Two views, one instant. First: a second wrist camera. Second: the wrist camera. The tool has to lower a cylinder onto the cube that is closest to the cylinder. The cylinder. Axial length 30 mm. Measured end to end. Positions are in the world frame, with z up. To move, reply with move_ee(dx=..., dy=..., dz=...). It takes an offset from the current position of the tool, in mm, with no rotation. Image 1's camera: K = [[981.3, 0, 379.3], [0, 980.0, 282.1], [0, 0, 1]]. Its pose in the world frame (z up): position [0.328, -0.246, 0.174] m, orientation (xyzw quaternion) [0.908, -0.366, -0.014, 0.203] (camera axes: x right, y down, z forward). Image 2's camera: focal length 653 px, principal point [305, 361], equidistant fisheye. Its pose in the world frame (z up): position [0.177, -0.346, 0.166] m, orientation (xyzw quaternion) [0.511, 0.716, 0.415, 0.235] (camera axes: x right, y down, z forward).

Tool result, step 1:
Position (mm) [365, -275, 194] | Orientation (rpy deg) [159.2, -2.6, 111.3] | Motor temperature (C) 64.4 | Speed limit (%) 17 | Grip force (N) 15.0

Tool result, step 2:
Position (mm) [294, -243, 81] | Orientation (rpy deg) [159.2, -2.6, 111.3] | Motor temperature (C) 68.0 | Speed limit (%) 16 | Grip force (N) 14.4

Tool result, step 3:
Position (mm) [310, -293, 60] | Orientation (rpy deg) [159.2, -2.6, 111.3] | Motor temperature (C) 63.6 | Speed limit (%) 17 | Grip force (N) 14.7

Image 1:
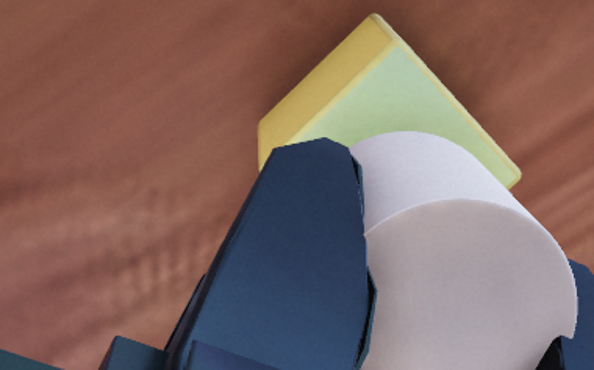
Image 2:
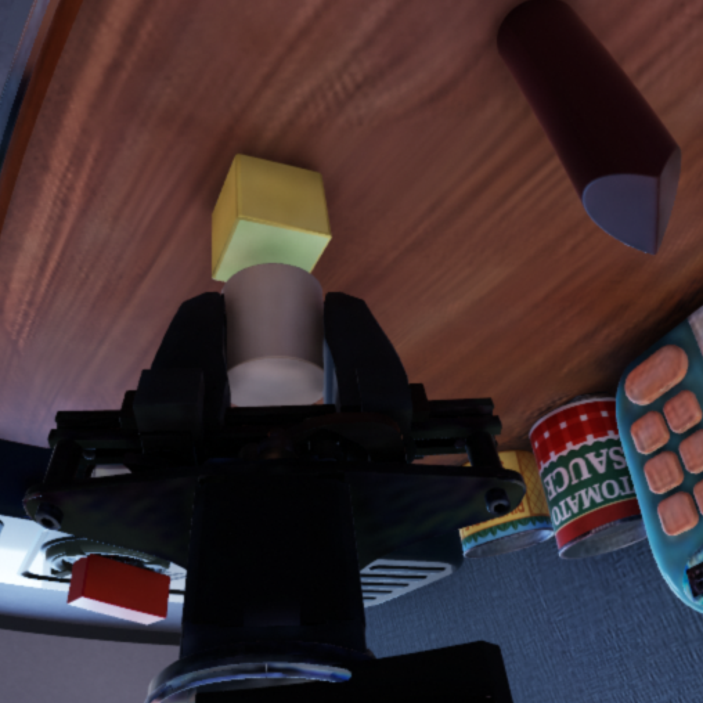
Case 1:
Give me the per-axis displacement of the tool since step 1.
[-55, -18, -134]
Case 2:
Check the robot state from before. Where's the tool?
[310, -293, 60]
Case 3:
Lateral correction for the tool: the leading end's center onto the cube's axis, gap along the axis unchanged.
move_ee(dx=3, dy=2, dz=0)
